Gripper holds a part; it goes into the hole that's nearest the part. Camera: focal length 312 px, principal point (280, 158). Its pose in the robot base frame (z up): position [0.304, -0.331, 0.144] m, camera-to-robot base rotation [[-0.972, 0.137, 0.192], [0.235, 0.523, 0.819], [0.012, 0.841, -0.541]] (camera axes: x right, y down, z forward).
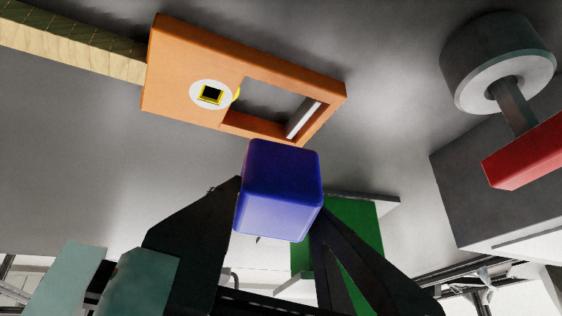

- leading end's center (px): (277, 165)
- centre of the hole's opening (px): (273, 114)
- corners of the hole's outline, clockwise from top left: (244, 75), (329, 104), (295, 143), (220, 123)
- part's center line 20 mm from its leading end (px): (276, 190)
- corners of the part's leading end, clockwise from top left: (251, 135), (318, 149), (298, 191), (240, 179)
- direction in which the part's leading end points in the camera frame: [0.01, -0.67, 0.74]
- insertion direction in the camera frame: [-0.01, -0.84, 0.54]
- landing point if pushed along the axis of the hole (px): (277, 125)
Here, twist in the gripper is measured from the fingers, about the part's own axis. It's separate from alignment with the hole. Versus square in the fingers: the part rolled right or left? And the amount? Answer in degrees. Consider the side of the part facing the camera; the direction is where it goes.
10 deg left
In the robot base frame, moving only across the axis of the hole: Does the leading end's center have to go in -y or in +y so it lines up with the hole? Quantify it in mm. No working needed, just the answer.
11.4 mm -y
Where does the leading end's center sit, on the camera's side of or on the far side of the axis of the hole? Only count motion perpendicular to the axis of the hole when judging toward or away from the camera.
far side
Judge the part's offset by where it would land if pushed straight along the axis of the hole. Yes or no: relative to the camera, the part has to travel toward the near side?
Yes
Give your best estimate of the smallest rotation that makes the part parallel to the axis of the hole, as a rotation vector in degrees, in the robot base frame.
[-15, 2, 0]
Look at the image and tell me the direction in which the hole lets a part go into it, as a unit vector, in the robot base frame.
[0.00, 0.00, -1.00]
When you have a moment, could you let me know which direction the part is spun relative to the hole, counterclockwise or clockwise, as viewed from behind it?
Counterclockwise
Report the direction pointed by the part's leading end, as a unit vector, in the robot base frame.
[0.04, 0.25, -0.97]
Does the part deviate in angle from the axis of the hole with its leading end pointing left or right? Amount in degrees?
2 deg right
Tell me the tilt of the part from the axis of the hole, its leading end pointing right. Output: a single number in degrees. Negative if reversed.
2
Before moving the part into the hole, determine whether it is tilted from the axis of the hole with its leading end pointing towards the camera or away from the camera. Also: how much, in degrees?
15 deg away
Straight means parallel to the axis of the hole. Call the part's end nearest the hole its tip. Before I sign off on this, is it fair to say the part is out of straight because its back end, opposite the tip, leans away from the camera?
No
